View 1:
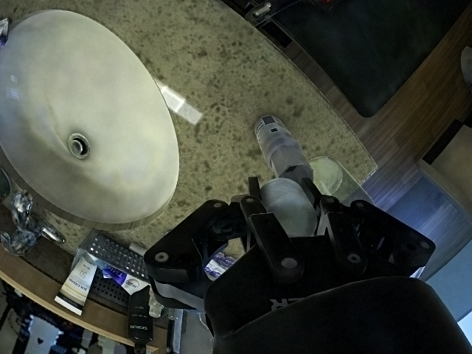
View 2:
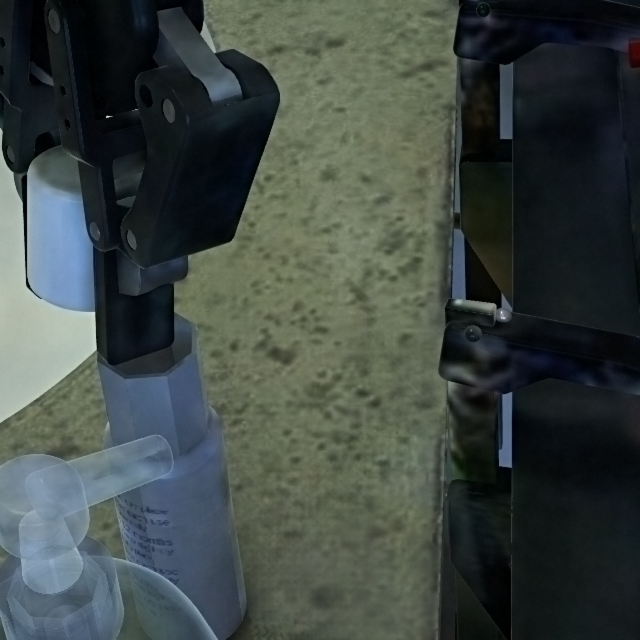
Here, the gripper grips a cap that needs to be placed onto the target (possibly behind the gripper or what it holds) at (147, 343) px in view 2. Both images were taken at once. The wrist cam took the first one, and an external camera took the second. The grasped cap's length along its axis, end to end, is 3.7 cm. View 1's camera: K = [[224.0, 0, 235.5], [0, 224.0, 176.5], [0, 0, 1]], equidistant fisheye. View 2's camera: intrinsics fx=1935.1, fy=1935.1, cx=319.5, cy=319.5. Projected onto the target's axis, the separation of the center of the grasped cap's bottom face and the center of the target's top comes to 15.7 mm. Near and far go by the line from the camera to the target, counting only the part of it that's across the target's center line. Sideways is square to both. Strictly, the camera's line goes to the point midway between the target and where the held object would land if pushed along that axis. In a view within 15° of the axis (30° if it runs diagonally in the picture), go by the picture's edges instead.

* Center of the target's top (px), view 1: (296, 179)
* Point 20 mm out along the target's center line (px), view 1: (304, 194)
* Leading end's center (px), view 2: (89, 282)

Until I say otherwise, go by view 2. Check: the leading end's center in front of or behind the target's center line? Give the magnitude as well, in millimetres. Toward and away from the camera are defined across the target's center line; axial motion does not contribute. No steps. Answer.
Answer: 12 mm behind

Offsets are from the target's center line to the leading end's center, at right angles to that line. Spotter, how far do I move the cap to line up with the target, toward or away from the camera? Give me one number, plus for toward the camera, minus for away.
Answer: +12 mm

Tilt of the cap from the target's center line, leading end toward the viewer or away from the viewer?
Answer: Toward

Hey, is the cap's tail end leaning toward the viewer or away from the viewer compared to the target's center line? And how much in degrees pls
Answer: 10° away
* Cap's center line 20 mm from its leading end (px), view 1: (284, 212)

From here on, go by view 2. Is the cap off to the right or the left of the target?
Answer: It's off to the left.

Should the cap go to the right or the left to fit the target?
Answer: It should go to the right.
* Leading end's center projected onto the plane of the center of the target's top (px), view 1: (276, 187)
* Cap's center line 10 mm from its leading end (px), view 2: (89, 251)
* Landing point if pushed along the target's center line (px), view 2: (97, 323)

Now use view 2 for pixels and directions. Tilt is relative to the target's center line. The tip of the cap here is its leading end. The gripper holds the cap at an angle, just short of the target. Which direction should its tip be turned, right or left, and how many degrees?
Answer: Right, 9 degrees

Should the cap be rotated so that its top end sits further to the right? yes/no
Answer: no
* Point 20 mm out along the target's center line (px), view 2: (138, 290)
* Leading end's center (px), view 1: (280, 199)
